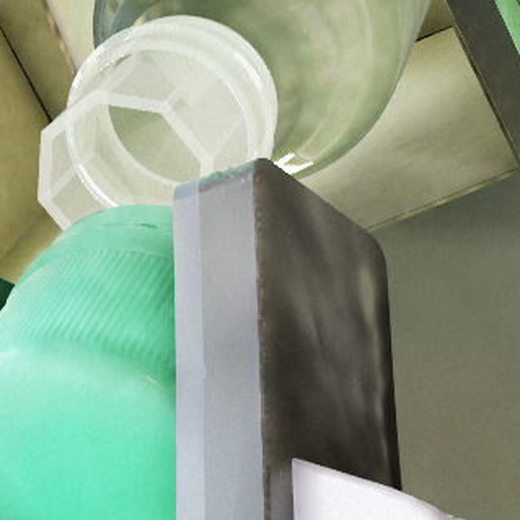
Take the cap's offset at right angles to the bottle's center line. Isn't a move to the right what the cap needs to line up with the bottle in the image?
No
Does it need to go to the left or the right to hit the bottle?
left
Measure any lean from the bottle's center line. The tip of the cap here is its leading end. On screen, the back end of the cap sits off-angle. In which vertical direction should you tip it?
Up
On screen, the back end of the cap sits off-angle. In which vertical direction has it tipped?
Down
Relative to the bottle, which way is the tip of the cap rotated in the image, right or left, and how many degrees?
Right, 4 degrees
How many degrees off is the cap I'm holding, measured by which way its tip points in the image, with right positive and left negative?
4°
